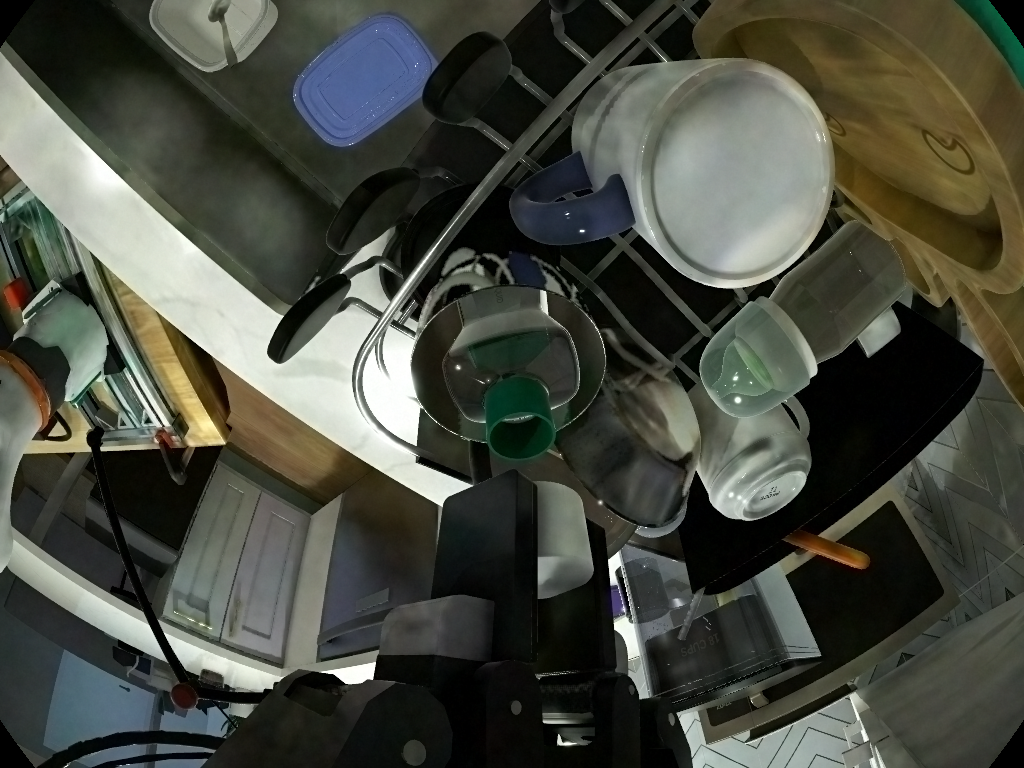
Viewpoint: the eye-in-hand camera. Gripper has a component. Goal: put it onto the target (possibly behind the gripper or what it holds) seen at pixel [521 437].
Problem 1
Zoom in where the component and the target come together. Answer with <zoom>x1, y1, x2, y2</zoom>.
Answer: <zoom>330, 300, 680, 650</zoom>
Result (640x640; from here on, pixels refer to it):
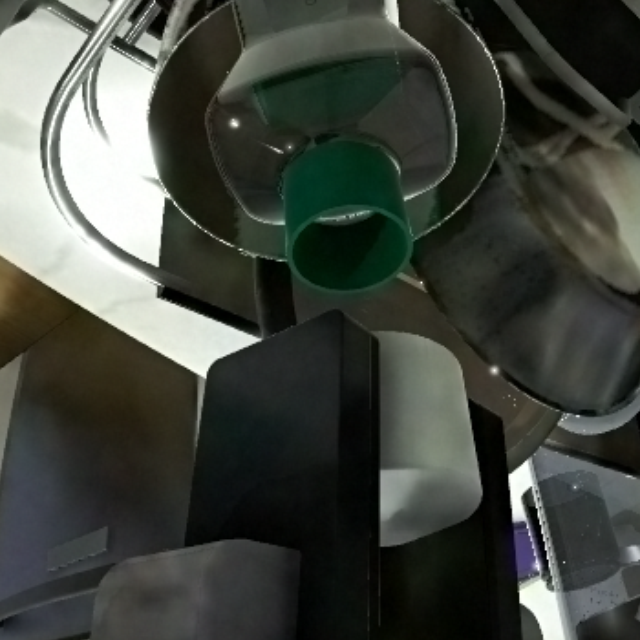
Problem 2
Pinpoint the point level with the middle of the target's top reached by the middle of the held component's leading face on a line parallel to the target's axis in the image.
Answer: [348, 229]
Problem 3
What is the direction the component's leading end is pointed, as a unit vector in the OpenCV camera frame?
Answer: [-0.04, -0.63, 0.78]
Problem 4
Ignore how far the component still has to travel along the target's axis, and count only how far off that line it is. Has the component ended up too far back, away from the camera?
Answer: No
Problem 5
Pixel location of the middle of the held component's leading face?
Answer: [371, 385]
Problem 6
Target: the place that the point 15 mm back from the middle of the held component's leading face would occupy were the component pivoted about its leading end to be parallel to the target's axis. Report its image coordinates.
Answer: [386, 489]
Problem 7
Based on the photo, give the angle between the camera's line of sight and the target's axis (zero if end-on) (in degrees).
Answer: 47°
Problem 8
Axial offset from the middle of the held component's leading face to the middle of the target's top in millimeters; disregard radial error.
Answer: 29 mm
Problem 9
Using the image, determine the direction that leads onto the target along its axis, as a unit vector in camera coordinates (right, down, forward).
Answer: [-0.09, -0.63, 0.77]
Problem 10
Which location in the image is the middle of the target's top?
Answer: [350, 252]
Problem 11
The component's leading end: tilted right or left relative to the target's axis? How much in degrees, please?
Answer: Right, 3°
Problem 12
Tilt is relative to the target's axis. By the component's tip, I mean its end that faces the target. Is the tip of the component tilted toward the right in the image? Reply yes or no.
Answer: yes
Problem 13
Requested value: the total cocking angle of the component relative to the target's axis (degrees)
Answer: 3°
